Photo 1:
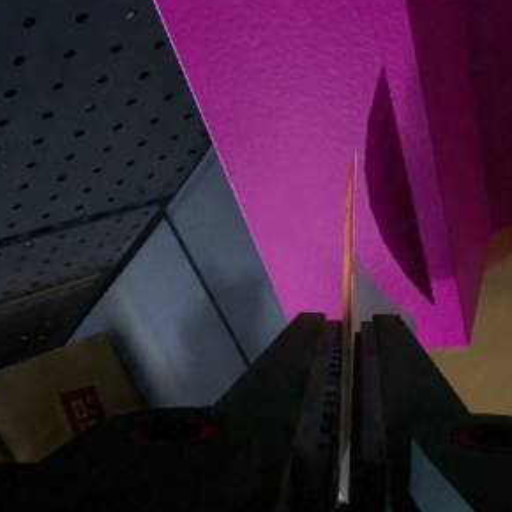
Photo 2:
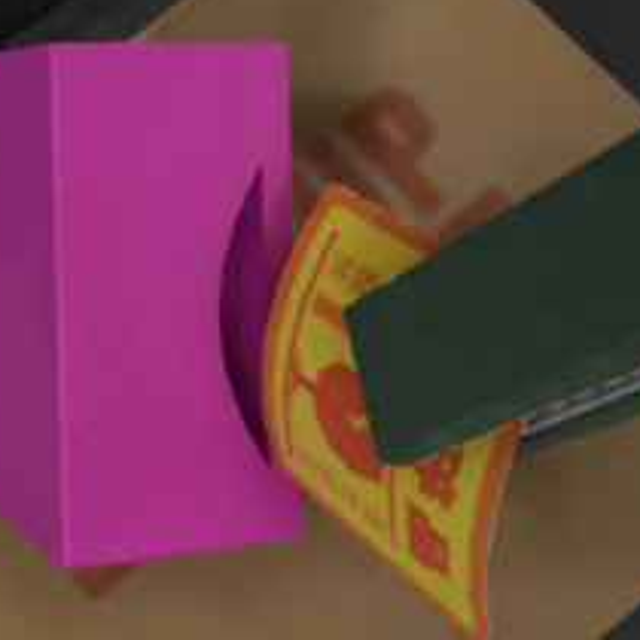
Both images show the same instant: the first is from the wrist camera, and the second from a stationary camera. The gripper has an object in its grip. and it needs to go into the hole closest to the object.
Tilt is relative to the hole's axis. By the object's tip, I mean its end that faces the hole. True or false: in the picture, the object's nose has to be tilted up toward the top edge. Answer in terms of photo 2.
False
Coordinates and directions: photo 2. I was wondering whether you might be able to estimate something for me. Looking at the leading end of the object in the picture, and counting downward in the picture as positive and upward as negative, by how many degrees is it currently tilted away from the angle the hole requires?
-16°
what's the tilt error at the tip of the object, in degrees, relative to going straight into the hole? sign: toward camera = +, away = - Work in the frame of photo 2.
+13°
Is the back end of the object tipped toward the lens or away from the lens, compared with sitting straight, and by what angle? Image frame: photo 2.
Away from the lens, 13°
